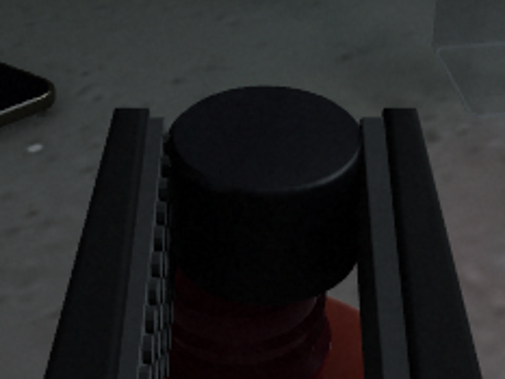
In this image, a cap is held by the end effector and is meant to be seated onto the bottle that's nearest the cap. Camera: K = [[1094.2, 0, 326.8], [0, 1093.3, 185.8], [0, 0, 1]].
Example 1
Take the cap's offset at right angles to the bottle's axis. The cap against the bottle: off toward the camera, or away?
away
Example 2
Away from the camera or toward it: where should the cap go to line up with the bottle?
Toward it
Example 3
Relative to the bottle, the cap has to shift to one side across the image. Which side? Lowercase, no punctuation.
left
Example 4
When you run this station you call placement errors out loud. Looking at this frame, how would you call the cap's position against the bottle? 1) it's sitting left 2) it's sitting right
2
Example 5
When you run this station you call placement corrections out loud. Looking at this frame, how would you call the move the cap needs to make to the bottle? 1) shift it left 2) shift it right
1
